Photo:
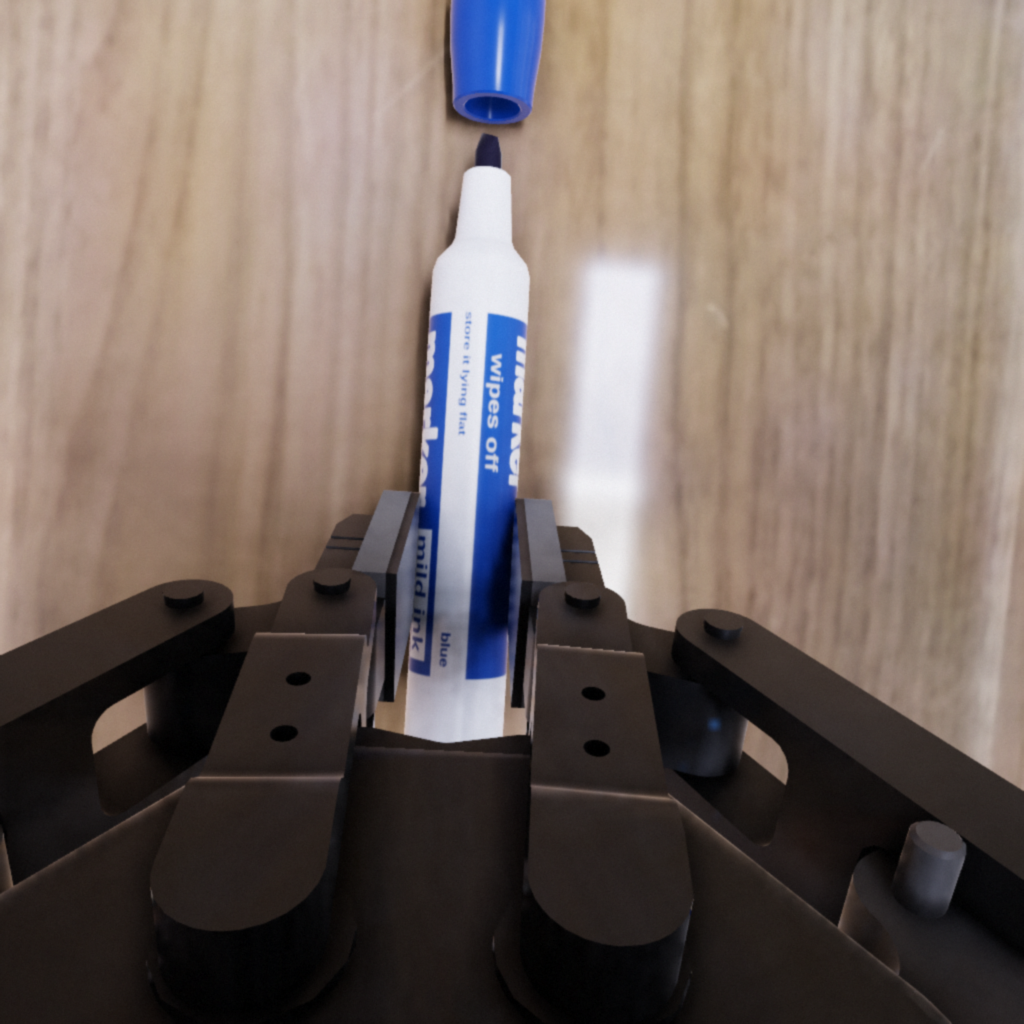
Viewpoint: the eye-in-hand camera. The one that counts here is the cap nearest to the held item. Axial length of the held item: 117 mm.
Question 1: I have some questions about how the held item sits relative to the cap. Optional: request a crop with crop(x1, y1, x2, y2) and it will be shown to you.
crop(340, 40, 620, 320)
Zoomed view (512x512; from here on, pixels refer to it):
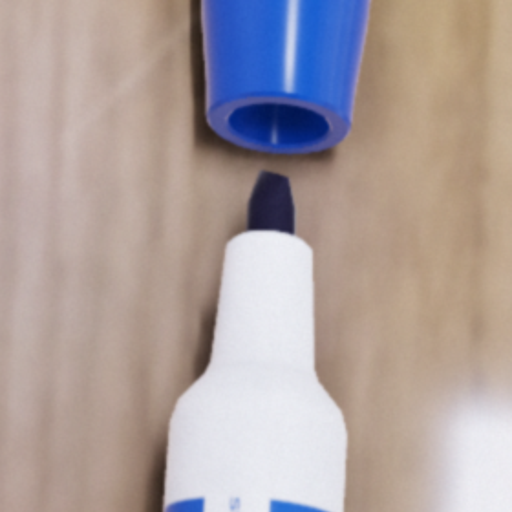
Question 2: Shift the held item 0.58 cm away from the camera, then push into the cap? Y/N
No. Swing the held item's back end 4° away from the camera, pivoting on its leading end. Then make that move, and push it straight in.
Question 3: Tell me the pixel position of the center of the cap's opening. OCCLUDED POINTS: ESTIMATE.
(278, 126)
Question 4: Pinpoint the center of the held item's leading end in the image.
(269, 164)
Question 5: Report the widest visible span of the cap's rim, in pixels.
101 px
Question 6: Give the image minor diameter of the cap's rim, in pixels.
41 px
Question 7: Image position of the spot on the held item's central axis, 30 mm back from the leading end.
(251, 457)
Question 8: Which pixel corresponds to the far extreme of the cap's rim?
(277, 146)
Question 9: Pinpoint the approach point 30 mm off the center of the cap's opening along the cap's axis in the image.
(262, 414)
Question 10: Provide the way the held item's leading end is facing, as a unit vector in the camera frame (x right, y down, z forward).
[0.06, -1.00, 0.01]
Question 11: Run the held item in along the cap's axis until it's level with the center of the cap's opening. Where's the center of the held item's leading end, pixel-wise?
(272, 102)
